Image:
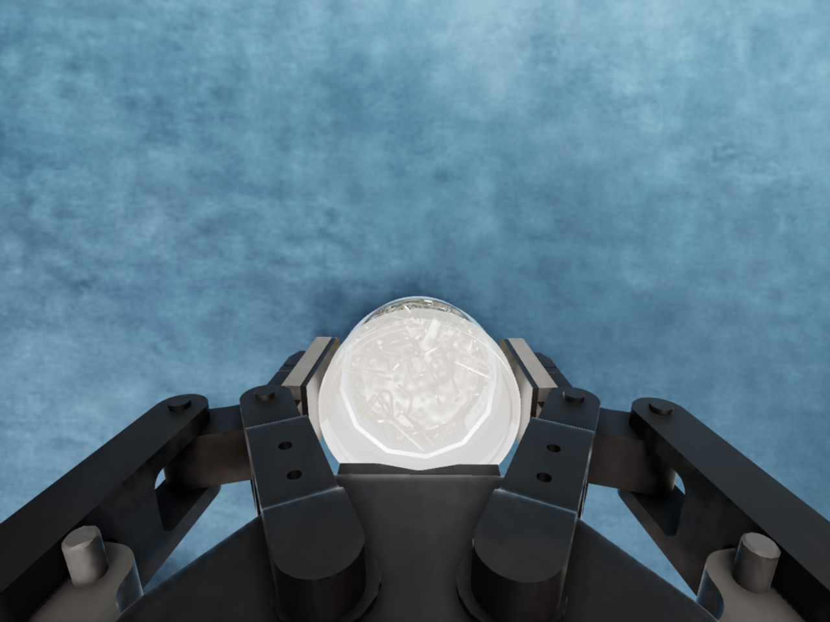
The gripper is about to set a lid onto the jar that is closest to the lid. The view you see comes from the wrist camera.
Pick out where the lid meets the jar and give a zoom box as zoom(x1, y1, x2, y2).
zoom(240, 170, 600, 530)
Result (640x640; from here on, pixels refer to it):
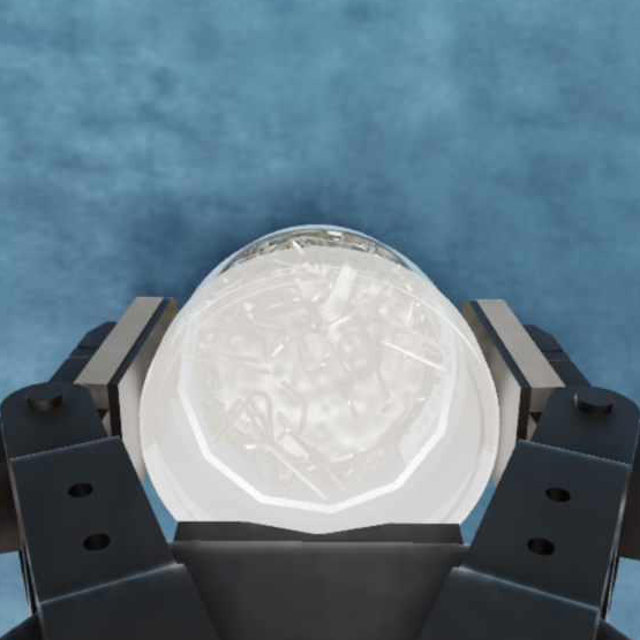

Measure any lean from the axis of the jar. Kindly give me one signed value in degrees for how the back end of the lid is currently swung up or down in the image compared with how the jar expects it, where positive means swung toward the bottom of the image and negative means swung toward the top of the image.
+14.9°

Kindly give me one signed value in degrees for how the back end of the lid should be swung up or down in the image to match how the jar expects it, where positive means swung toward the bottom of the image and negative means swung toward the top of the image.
-14.9°

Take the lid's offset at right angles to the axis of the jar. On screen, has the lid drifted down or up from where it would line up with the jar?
Down

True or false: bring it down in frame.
False
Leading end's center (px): (319, 408)
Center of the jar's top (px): (317, 376)
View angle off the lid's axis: 28.4°
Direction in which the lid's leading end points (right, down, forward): [0.02, -0.31, 0.95]
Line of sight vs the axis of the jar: 11.3°

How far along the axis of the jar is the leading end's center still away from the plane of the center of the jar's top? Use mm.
Hard to tell from nearly end-on: probably 1 to 17 mm. A side view would help.
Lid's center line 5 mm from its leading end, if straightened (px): (319, 415)
